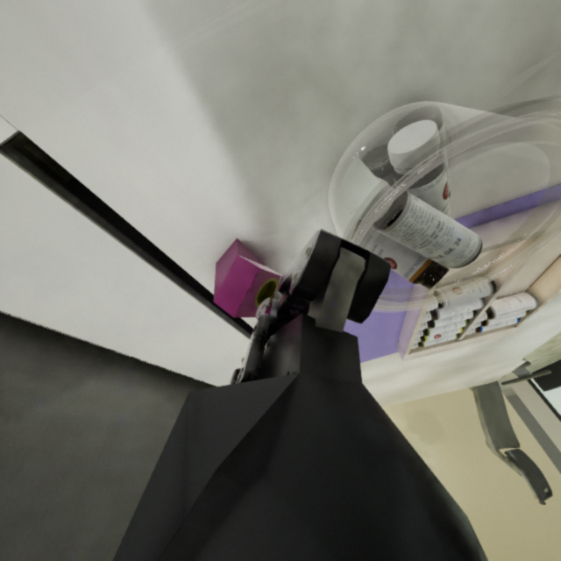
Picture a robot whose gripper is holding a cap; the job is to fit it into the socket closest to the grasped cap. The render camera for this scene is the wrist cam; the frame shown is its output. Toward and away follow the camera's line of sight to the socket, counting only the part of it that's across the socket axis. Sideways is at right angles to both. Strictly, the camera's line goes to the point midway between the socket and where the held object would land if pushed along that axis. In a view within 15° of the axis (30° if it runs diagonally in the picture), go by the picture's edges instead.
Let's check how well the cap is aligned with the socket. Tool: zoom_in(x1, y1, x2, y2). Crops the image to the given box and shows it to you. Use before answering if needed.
zoom_in(200, 260, 300, 360)
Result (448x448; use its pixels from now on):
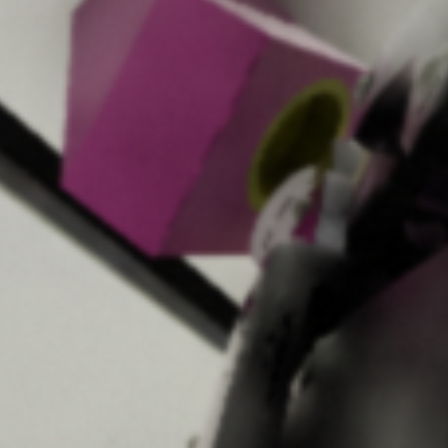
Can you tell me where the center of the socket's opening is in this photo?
[301, 147]
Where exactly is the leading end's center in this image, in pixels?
[290, 217]
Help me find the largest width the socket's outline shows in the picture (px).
125
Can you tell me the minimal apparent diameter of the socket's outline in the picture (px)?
57
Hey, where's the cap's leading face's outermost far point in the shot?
[311, 230]
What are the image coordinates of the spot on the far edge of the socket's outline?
[323, 164]
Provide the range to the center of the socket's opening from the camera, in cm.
18.5 cm
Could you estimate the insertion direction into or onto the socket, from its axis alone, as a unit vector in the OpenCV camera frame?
[-0.77, -0.46, 0.44]
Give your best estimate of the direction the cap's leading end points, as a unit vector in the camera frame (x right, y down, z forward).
[-0.77, -0.44, 0.46]
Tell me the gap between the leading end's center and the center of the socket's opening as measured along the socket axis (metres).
0.0070
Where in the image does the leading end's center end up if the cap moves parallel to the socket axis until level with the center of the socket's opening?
[261, 198]
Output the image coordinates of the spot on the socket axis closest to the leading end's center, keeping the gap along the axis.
[330, 166]
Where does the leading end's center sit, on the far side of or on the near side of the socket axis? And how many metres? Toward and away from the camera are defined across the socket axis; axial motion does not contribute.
0.0020 m to the near side
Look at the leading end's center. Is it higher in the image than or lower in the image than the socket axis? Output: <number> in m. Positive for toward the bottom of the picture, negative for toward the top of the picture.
0.0117
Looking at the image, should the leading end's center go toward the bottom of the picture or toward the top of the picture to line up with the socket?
up
